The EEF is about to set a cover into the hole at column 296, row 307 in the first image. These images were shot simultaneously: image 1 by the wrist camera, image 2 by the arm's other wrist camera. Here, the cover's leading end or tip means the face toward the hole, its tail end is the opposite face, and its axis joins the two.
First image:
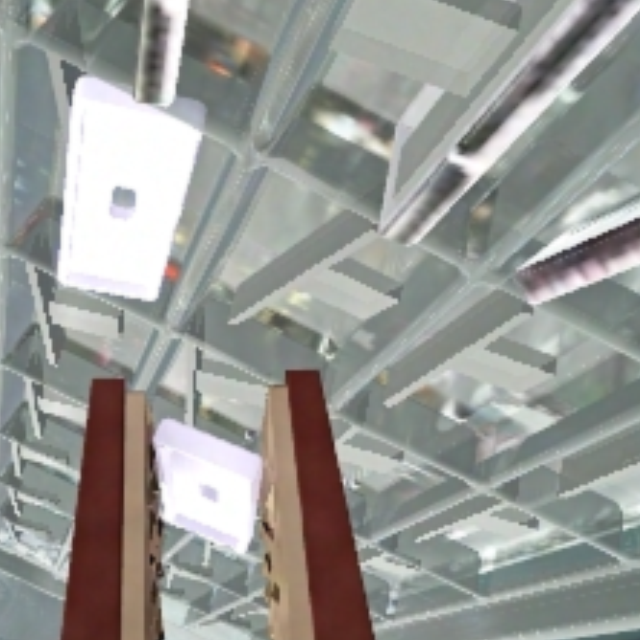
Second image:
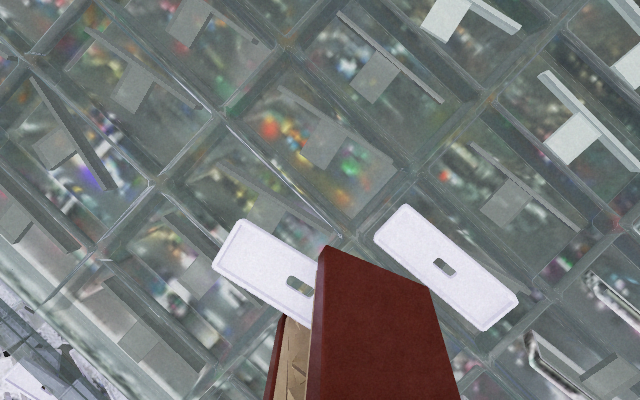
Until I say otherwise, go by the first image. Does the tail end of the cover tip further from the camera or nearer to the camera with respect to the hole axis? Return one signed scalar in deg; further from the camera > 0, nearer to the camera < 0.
2

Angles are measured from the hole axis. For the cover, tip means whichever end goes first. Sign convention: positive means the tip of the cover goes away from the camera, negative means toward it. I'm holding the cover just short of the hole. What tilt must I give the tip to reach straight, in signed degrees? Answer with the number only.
2

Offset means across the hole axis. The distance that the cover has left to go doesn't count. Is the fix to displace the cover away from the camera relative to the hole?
No

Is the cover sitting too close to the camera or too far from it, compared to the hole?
Too far

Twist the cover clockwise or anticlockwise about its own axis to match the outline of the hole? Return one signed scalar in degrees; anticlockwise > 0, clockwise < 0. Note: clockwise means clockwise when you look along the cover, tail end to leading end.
-12
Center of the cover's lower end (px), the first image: (214, 481)
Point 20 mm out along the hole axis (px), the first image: (222, 469)
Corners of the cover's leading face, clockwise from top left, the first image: (163, 413), (265, 456), (253, 533), (175, 500)
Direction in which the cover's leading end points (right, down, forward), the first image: [0.38, -0.84, 0.38]
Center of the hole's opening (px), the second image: (385, 335)
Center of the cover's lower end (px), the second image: (300, 285)
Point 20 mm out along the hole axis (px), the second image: (396, 370)
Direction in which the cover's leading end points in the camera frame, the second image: [0.06, -0.02, 1.00]
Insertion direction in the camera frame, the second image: [0.04, -0.04, 1.00]
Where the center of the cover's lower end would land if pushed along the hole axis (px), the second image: (305, 271)
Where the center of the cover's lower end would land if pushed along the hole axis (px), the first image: (258, 385)
